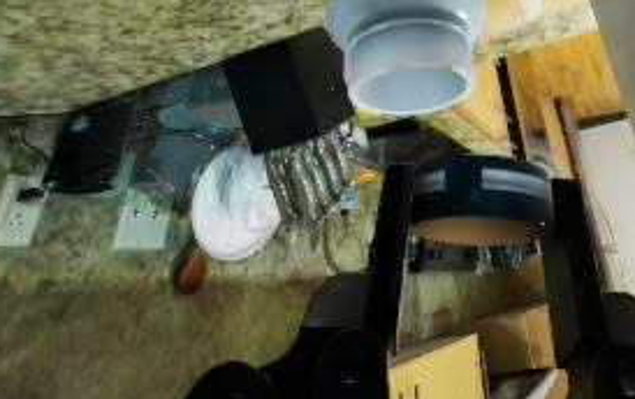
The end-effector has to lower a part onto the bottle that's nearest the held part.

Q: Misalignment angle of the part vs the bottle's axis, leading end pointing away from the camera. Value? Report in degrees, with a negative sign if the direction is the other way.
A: +4.7
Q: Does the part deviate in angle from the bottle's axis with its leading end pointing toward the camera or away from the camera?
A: away
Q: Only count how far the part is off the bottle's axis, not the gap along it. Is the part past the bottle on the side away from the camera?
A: Yes
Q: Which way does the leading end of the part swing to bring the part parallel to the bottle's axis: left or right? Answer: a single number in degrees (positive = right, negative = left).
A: -9.9
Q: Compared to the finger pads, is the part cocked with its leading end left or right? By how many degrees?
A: left, 0.2°
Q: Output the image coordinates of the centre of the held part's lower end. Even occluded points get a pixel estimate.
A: [480, 177]
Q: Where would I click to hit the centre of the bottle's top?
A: [414, 91]
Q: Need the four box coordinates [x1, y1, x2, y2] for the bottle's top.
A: [348, 62, 476, 114]
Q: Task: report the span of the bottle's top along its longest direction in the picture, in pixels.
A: 128 px
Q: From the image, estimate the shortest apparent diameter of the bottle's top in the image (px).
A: 51 px
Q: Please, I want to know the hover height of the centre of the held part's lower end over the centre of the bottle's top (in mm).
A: 24.4 mm
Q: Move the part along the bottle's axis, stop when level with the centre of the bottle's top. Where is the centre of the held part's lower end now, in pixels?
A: [468, 96]
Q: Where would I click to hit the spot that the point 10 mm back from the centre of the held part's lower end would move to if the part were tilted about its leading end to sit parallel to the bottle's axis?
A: [485, 216]
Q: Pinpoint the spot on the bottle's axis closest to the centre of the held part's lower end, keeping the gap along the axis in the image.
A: [420, 178]
